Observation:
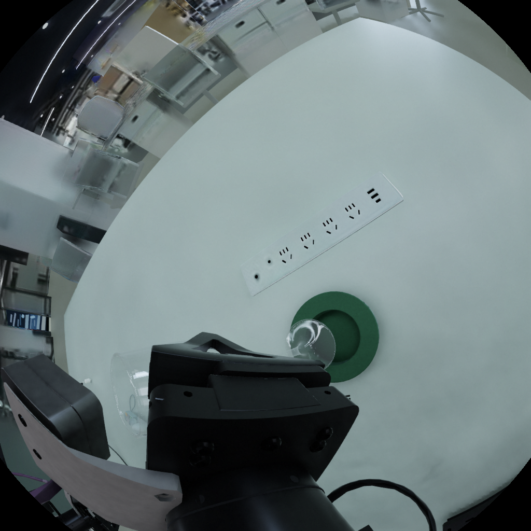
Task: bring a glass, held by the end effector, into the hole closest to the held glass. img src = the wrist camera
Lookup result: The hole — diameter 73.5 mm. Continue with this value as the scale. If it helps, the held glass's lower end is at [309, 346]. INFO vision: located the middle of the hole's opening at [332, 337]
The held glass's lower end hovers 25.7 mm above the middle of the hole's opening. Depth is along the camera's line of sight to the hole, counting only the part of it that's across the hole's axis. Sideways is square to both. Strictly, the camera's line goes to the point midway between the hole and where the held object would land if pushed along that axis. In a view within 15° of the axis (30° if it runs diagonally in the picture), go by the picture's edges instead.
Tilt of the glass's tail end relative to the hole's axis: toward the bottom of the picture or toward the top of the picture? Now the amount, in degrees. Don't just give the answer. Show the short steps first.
Leading end at [309, 346]
50 mm back along its center line: [288, 354]
If it were straight, that would be at [293, 352]
The difference has a component of 0.5 px toward the bottom of the picture
At about 0.96 px/mm, that's 0.5 / 0.96 = 0.5 mm
Its tail end leans asin(0.5 / 50) = 1° that way, so its leading end points toward the top of the picture
Final answer: 1° down

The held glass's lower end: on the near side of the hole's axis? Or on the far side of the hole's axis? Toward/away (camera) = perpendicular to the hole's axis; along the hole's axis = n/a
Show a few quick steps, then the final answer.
Leading end at [309, 346], hole at [332, 337]
Gap along the axis ≈ 25.7 mm
Pushed straight in, it lands at [316, 344]
Its miss has a component of 17.1 px to the far side
Scale that way ≈ 0.74 px/mm
Offset = 17.1 / 0.74 = 23.1 mm
Final answer: far side

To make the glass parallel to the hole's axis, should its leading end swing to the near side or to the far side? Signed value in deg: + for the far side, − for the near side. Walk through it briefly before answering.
Leading end at [309, 346]
50 mm back along its center line: [288, 354]
If it were straight, that would be at [293, 352]
The difference has a component of 6.1 px to the far side
At about 0.89 px/mm, that's 6.1 / 0.89 = 6.9 mm
Its tail end leans asin(6.9 / 50) = 8° that way, so its leading end points to the near side
Final answer: 8

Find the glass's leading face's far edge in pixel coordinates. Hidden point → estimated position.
[287, 354]

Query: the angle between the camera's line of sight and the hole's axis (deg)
14
